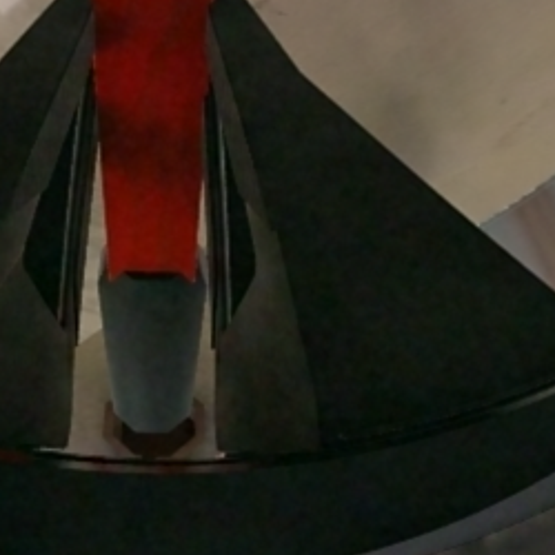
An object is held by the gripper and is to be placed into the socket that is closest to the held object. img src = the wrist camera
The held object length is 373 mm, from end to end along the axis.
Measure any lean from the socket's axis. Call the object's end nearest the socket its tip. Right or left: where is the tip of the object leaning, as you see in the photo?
left
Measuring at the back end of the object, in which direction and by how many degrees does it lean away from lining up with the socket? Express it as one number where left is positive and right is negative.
-3.4°
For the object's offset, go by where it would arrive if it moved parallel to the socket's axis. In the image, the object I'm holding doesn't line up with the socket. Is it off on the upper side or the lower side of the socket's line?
upper
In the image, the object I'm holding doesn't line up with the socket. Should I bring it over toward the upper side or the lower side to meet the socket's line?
lower
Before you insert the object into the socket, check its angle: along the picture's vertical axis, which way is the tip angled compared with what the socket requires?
Down
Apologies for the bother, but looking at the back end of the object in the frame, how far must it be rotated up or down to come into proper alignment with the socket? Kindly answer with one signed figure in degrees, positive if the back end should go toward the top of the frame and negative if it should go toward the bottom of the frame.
-8.0°
